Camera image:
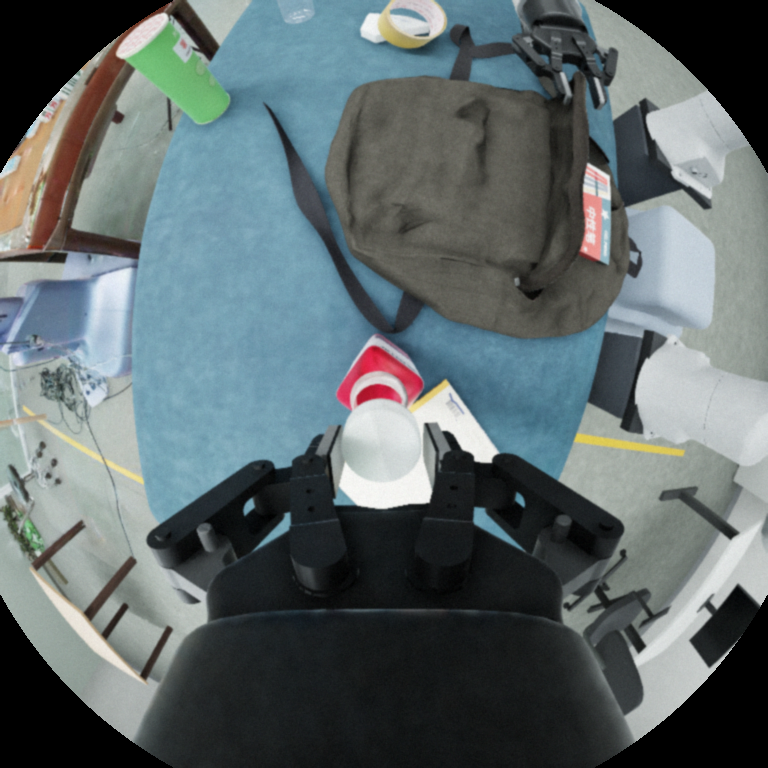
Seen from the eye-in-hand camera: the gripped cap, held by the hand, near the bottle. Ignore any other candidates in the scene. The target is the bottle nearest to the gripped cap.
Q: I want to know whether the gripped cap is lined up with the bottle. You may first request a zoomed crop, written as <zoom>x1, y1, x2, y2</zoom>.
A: <zoom>320, 350, 450, 480</zoom>
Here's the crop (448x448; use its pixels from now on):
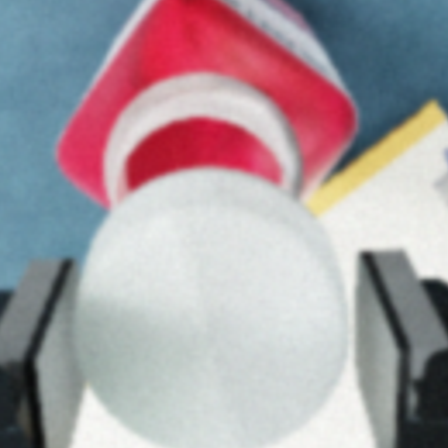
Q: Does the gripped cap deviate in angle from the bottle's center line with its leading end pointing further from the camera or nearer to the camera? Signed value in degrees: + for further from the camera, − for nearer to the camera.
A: 0
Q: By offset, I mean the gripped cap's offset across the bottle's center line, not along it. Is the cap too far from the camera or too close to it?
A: Too far from the camera, by 4.6 mm.
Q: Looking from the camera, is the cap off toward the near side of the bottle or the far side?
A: Far side
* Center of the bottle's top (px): [202, 202]
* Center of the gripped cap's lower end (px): [213, 291]
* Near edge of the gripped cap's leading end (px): [214, 165]
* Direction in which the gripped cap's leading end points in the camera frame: [0.00, -0.23, 0.97]
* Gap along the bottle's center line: 31.4 mm
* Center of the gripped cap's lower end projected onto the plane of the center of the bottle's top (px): [212, 225]
